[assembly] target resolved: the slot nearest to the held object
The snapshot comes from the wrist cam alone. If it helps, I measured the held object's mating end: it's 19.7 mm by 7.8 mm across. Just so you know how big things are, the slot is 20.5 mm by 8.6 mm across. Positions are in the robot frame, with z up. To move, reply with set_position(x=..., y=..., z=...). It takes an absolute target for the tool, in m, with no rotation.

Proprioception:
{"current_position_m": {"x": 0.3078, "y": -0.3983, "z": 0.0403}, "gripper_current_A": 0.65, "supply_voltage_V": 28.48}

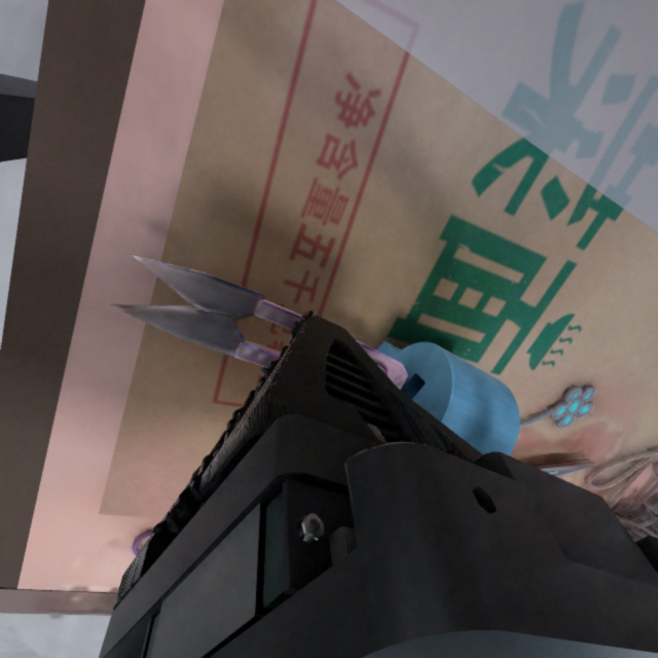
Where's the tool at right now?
{"x": 0.3078, "y": -0.3983, "z": 0.0403}
